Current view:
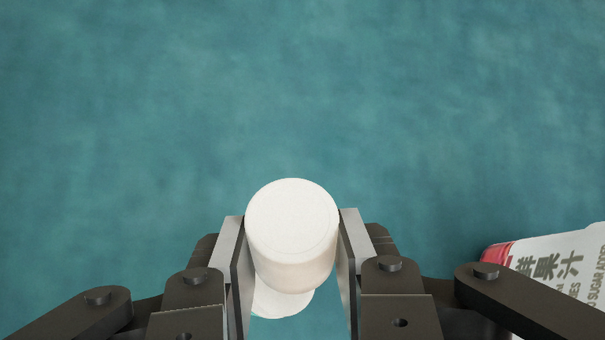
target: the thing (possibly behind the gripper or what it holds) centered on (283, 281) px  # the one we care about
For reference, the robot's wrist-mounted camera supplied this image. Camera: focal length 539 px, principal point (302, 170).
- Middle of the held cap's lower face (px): (293, 254)
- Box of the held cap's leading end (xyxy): [252, 217, 334, 294]
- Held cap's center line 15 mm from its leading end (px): (292, 234)
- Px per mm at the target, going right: 3.0
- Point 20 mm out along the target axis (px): (299, 279)
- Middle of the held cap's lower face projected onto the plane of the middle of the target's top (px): (284, 257)
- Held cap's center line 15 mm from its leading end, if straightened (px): (307, 250)
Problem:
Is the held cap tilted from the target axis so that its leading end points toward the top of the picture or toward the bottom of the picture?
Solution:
Down
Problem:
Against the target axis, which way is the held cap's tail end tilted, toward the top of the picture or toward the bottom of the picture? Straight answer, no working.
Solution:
Up
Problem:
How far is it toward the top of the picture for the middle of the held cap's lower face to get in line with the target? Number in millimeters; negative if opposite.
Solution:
-7.8
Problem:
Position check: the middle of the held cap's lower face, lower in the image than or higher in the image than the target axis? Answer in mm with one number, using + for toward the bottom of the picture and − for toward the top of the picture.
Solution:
-7.8
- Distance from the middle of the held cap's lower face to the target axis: 7.8 mm
